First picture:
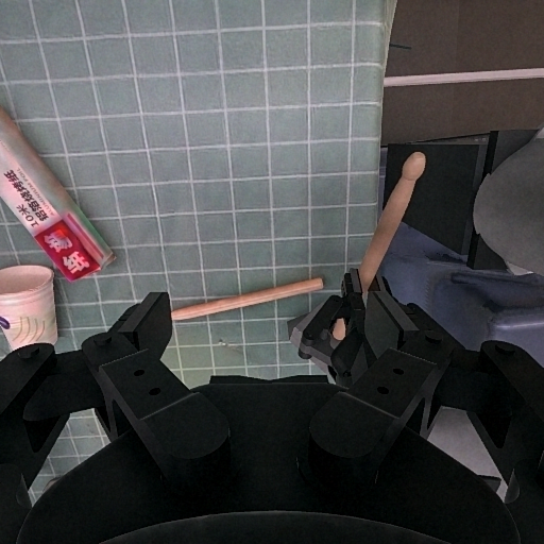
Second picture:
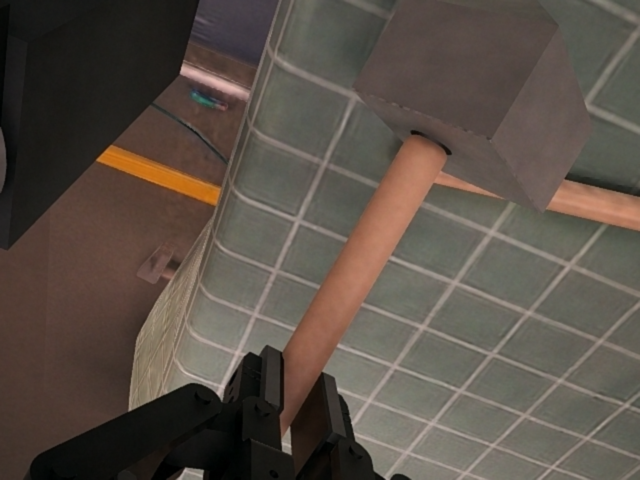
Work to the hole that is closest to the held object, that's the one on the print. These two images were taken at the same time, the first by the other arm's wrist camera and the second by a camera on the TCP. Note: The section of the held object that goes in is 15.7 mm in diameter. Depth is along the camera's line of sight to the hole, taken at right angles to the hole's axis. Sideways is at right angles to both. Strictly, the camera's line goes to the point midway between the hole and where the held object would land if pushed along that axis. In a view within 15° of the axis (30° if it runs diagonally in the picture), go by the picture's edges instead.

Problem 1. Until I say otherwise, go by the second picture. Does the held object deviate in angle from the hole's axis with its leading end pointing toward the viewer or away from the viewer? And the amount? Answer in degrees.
toward, 5°

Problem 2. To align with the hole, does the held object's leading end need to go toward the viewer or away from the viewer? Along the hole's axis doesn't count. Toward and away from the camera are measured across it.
away

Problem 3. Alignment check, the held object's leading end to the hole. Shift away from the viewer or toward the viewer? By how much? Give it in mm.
away, 7.2 mm
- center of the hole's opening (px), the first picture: (336, 330)
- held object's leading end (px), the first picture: (338, 335)
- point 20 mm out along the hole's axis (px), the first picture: (340, 322)
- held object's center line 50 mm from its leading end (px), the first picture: (349, 310)
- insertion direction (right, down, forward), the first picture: [-0.12, 0.61, 0.79]
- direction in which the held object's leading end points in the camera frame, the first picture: [-0.10, 0.67, 0.74]
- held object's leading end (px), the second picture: (430, 142)
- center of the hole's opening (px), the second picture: (430, 142)
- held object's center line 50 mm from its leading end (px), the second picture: (357, 267)
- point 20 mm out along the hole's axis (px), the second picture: (402, 191)
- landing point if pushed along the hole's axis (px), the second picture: (432, 138)
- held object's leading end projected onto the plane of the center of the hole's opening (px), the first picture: (338, 335)

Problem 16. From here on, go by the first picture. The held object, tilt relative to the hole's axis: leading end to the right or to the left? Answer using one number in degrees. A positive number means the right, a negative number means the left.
4
